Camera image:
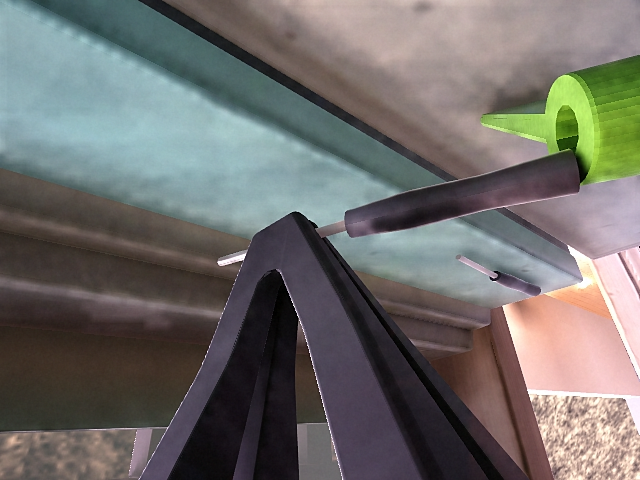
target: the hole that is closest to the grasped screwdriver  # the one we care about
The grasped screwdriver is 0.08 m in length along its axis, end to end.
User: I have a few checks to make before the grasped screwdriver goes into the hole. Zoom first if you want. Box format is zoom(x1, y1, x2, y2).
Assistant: zoom(350, 40, 640, 330)
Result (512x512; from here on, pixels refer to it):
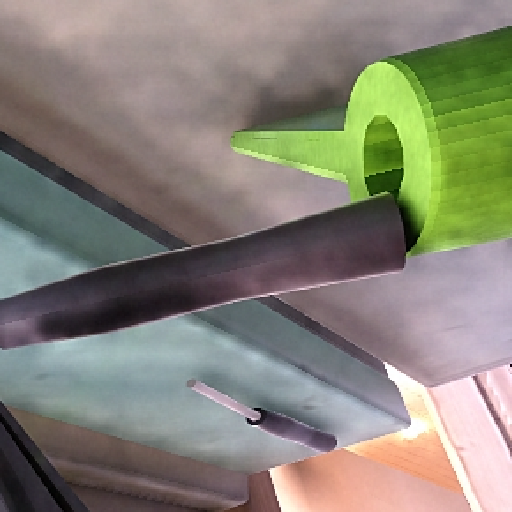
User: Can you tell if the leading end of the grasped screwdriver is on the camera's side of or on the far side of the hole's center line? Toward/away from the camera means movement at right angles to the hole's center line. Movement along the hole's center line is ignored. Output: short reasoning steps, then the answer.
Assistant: Leading end at (393, 231), hole at (381, 163)
Gap along the axis ≈ 0.7 mm
Pushed straight in, it lands at (402, 230)
Its miss has a component of 12.2 px towards the camera
Scale that way ≈ 4.91 px/mm
Offset = 12.2 / 4.91 = 2.5 mm
Answer: Camera's side
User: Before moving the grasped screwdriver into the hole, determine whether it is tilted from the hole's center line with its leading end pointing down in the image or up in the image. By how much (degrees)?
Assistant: 1° up
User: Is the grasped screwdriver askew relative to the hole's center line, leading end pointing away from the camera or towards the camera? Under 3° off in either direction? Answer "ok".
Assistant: Towards
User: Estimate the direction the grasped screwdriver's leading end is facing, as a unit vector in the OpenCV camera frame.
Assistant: [0.89, -0.16, -0.43]
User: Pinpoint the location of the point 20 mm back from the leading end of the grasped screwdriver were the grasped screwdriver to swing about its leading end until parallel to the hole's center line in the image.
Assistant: (166, 275)
